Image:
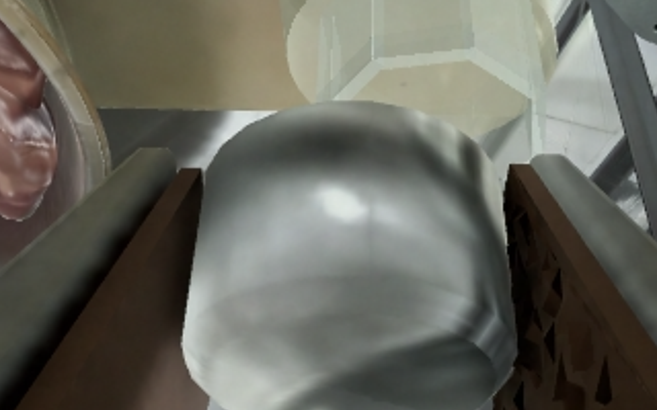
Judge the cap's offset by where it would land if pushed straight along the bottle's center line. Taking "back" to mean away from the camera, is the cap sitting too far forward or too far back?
too far back
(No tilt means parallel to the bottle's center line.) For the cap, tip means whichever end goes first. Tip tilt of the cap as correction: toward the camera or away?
As correction, the tip should be tilted 3° away from the camera.
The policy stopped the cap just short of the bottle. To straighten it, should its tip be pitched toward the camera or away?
Its tip should be pitched away from the camera.
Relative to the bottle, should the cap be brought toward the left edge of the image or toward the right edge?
It should be brought toward the right edge.
